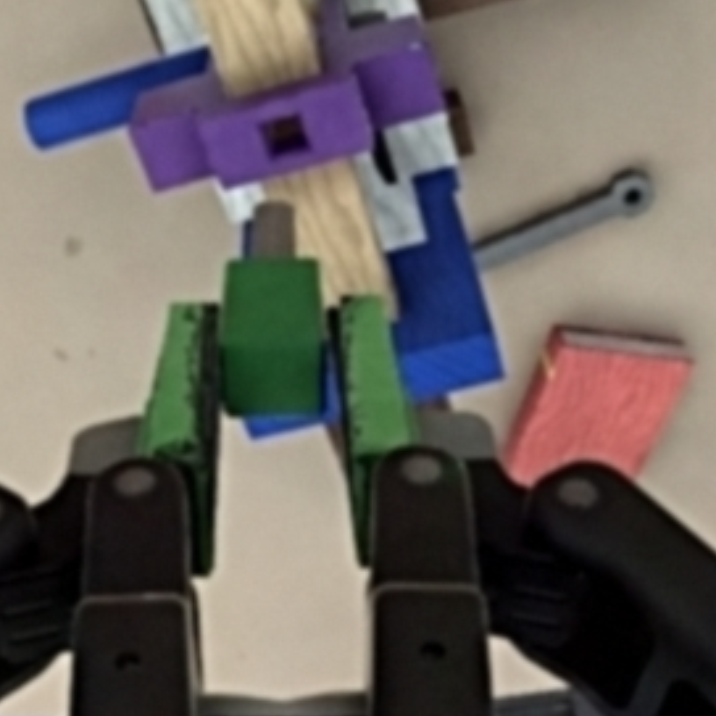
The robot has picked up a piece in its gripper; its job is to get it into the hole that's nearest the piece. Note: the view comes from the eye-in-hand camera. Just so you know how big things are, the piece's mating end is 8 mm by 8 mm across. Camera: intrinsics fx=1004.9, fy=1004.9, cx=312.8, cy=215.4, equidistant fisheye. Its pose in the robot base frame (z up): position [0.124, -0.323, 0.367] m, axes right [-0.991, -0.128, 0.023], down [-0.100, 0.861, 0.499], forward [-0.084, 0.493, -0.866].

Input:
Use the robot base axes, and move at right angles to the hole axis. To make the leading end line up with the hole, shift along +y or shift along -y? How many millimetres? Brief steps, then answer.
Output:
Move right ≈ 2.1 mm, along [-0.99, -0.10, 0.00]
Move farther from the camera ≈ 0.0 mm, along [-0.10, 0.99, 0.00]
y: 2.1 × -0.1 + 0.0 × 0.99 = -0.2 mm
=> -y, 0.2 mm

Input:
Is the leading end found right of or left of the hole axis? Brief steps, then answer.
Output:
Leading end at (274, 211), hole at (285, 136)
Gap along the axis ≈ 33.4 mm
Pushed straight in, it lands at (276, 136)
Its miss has a component of 9.6 px left
Scale that way ≈ 4.52 px/mm
Offset = 9.6 / 4.52 = 2.1 mm
=> Left

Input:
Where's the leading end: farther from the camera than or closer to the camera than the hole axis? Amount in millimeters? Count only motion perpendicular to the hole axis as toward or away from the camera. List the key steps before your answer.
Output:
Leading end at (274, 211), hole at (285, 136)
Gap along the axis ≈ 33.4 mm
Pushed straight in, it lands at (276, 136)
Its miss has a component of 0.1 px closer to the camera
Scale that way ≈ 4.08 px/mm
Offset = 0.1 / 4.08 = 0.0 mm
=> 0.0 mm

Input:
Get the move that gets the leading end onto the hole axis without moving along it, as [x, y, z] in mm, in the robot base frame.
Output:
[-2.1, -0.2, 0.0]

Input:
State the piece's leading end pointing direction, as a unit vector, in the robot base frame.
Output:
[0.01, 0.00, -1.00]

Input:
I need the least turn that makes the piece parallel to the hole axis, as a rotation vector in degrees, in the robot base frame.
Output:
[0, 0, 0]

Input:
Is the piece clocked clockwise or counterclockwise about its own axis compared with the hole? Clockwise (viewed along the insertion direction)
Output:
Clockwise

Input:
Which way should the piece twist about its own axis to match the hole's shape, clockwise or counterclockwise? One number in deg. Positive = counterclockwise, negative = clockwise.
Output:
16

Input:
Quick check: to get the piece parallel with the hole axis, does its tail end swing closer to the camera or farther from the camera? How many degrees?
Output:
0 degrees

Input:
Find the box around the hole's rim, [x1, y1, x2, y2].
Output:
[259, 112, 311, 160]

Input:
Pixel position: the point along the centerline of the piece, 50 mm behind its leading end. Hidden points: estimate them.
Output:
(273, 375)

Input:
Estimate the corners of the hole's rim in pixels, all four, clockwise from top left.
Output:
(259, 124), (299, 112), (311, 149), (272, 160)

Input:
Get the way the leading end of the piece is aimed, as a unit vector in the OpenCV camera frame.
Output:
[-0.03, -0.50, 0.87]

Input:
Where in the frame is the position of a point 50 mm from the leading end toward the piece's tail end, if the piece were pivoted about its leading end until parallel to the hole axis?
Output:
(271, 376)
